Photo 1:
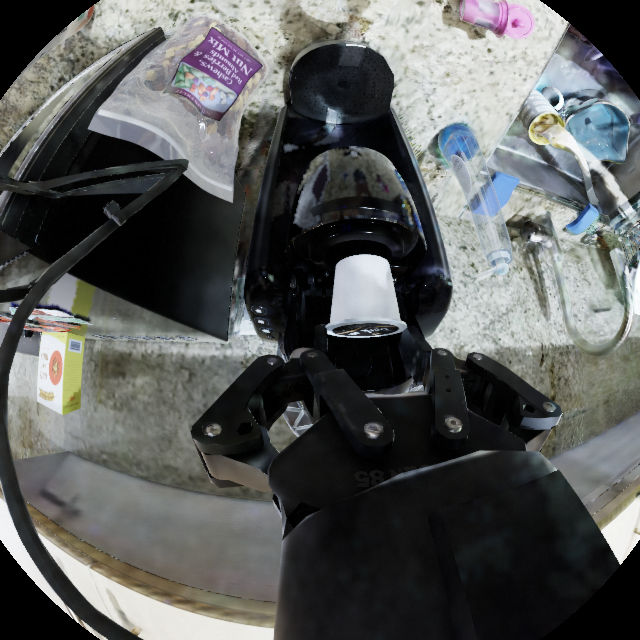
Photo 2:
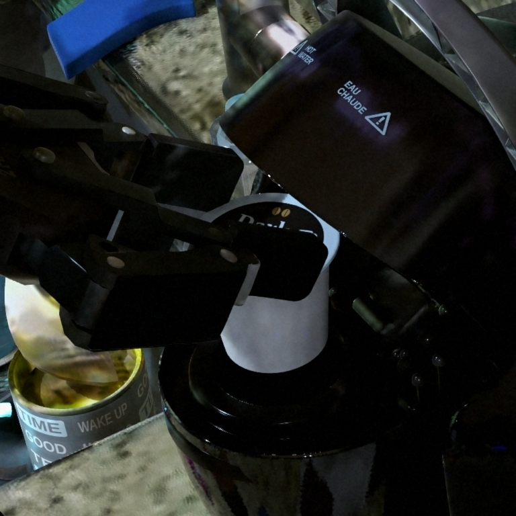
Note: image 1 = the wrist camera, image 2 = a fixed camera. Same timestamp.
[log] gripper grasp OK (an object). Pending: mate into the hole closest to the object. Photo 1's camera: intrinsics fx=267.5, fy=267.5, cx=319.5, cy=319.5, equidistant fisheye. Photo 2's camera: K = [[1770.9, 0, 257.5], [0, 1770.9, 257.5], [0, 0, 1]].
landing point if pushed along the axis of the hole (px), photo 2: [278, 350]
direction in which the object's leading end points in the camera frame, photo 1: [0.00, -0.97, 0.23]
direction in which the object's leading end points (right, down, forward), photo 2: [0.12, 0.76, 0.64]
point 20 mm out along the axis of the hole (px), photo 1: [358, 284]
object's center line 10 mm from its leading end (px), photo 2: [272, 315]

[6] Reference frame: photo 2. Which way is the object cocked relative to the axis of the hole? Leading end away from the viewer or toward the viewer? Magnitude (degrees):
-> 0 deg
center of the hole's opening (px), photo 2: [279, 358]
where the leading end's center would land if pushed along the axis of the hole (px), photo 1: [361, 258]
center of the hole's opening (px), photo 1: [356, 257]
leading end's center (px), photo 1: [362, 266]

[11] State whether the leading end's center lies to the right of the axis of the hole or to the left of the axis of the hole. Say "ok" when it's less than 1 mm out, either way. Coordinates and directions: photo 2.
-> ok
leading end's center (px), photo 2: [276, 336]

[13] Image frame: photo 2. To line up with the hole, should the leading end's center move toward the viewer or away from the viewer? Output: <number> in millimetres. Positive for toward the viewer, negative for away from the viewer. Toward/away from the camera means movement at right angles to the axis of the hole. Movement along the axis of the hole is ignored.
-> 4

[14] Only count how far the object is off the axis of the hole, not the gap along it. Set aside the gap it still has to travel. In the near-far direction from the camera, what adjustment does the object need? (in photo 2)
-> Move it nearer the camera.

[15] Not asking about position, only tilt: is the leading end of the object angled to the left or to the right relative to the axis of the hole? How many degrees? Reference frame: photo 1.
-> 0 deg
